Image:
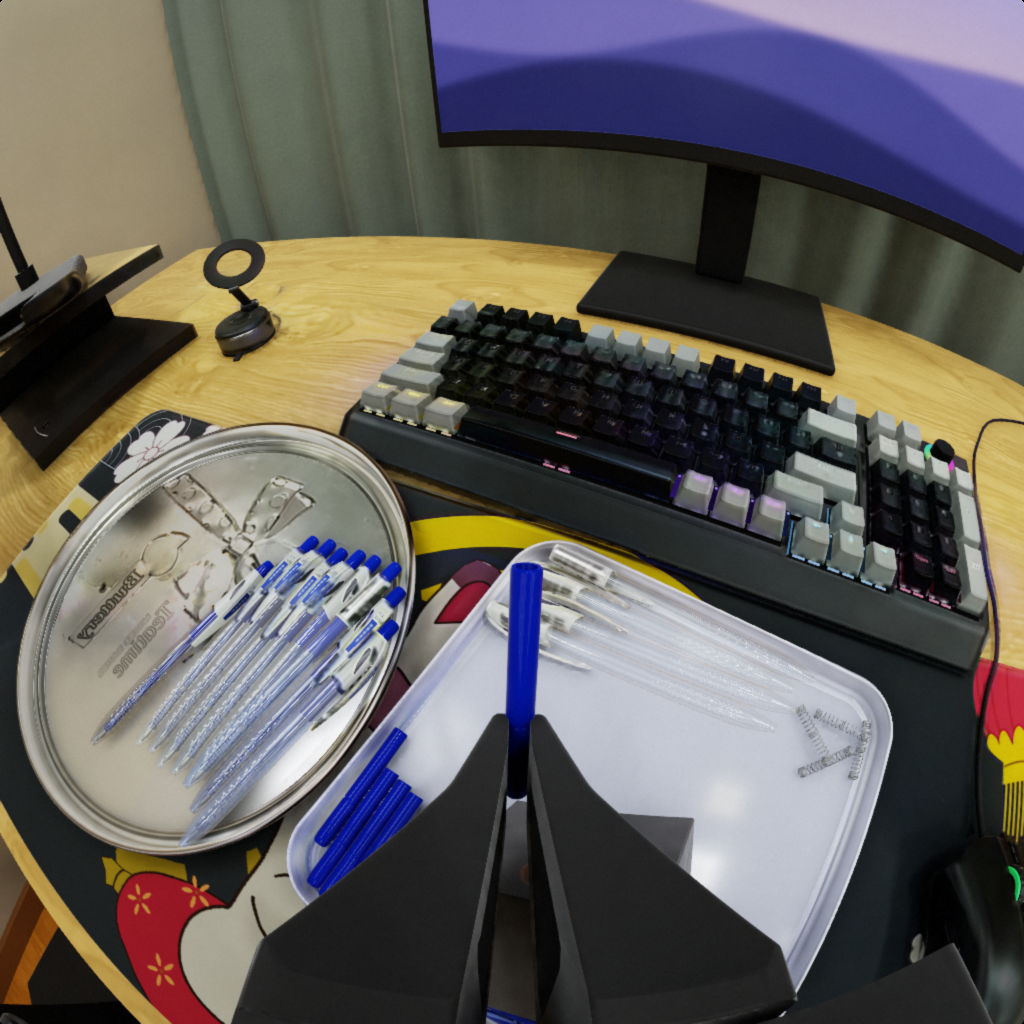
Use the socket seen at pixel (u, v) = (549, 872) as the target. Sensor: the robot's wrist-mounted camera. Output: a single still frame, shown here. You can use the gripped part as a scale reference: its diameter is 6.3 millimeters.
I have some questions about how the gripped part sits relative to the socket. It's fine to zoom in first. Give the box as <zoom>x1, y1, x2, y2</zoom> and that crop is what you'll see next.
<zoom>430, 640, 690, 900</zoom>
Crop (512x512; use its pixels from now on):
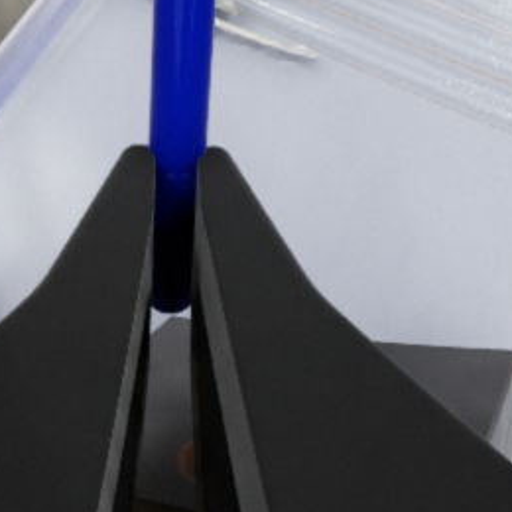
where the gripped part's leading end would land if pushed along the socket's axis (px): (178, 430)
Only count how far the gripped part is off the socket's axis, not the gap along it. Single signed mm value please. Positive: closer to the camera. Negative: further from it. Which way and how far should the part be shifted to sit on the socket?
7.1
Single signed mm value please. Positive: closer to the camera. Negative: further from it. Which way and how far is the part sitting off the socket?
-7.1
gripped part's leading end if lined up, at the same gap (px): (228, 324)
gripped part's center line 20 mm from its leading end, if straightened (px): (159, 146)
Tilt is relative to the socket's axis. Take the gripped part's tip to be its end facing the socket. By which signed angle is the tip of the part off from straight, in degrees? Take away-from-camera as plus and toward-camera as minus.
+18°
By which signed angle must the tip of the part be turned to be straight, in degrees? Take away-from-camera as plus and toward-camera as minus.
-18°
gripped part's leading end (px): (169, 301)
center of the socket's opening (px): (235, 457)
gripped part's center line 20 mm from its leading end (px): (176, 170)
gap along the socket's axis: 19.0 mm
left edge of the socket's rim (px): (182, 460)
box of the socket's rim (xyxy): [182, 431, 287, 485]
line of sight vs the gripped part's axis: 47°
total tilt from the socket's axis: 19°
